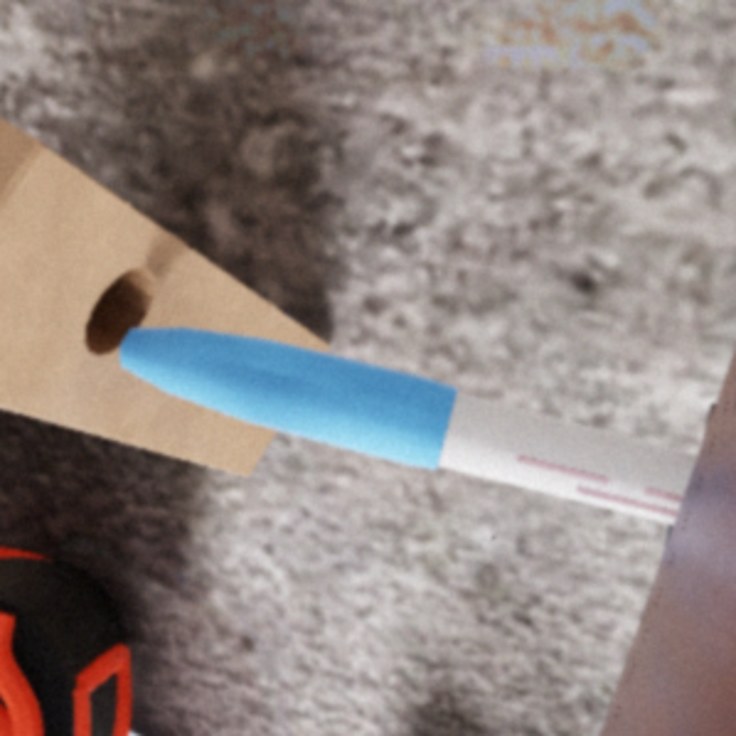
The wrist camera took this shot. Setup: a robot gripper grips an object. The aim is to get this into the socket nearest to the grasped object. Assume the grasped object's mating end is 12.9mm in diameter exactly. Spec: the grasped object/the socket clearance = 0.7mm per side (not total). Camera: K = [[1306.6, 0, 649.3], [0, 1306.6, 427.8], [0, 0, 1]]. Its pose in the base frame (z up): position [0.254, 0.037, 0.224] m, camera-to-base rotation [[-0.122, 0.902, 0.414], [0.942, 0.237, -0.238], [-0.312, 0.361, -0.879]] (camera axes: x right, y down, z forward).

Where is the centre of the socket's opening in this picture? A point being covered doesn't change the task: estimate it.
(121, 311)

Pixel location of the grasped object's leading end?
(119, 345)

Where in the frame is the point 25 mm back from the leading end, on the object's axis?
(291, 389)

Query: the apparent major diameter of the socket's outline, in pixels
101

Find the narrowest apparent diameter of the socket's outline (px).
49

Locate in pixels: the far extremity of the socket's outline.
(141, 324)

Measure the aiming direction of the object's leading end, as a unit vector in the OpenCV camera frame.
[-0.96, -0.25, -0.12]

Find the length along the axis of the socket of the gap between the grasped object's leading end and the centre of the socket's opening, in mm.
1.7

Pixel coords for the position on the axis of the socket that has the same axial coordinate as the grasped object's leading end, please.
(130, 317)

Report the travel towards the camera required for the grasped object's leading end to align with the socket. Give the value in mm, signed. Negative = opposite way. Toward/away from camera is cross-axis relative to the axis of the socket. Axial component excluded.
2.1

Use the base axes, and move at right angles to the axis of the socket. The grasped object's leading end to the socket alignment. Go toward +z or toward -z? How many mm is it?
0.8 mm -z

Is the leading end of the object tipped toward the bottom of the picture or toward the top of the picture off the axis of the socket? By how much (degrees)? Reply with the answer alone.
17° down

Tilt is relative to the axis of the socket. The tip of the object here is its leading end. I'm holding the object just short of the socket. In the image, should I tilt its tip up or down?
Up

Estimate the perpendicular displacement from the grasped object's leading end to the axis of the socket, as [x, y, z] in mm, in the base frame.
[-4.5, 1.5, -0.8]

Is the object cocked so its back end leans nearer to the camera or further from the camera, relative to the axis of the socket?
further

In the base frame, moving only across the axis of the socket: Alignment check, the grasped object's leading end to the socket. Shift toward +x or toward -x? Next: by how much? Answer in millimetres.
4.5 mm -x

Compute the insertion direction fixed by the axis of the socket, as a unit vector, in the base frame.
[-0.31, -0.95, 0.00]

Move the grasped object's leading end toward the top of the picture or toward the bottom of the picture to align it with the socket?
up

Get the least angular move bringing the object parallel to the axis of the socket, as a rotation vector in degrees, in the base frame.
[18, -6, -8]

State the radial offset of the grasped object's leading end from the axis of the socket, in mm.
4.8
